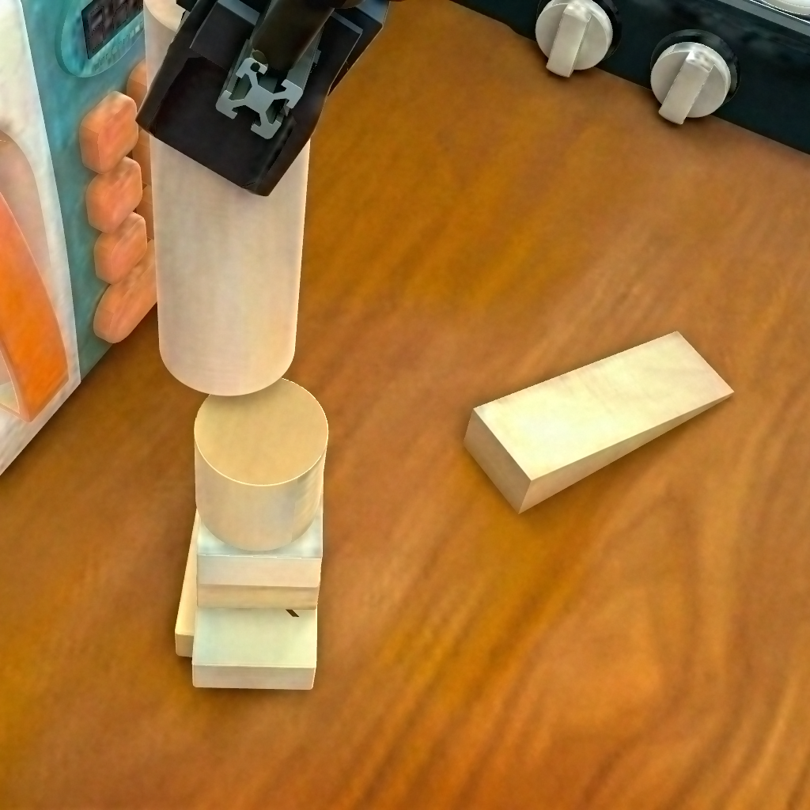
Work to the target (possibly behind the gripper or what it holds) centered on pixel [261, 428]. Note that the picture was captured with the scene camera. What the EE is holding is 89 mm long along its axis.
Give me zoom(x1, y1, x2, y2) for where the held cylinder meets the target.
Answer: zoom(30, 70, 460, 500)
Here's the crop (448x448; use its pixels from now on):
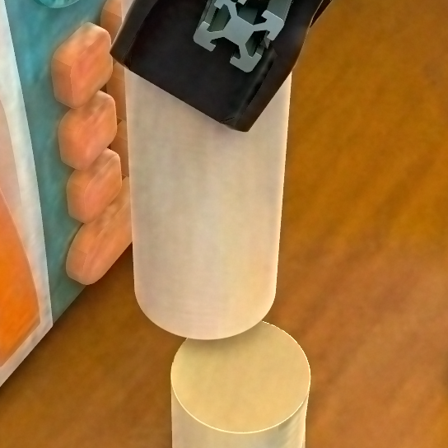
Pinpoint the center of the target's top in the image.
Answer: [241, 373]
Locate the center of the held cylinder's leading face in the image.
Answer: [205, 287]
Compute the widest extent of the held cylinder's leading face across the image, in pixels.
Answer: 141
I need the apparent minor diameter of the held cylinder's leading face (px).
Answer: 103
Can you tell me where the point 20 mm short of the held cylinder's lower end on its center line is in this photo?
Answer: [206, 220]
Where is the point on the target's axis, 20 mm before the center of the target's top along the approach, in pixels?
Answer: [244, 317]
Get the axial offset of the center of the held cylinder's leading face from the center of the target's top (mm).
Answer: 8.1
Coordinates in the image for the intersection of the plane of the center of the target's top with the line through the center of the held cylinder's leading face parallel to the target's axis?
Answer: [205, 310]
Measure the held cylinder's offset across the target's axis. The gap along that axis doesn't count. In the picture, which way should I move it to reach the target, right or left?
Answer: right
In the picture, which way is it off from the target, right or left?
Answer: left
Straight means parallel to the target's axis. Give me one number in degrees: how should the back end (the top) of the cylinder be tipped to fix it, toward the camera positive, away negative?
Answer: +5°
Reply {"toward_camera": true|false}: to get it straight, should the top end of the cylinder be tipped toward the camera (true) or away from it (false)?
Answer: {"toward_camera": true}
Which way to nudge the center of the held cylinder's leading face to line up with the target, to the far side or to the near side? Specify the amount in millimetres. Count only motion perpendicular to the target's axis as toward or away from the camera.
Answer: 16.3 mm to the near side
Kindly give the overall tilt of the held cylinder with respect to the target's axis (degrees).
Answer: 5
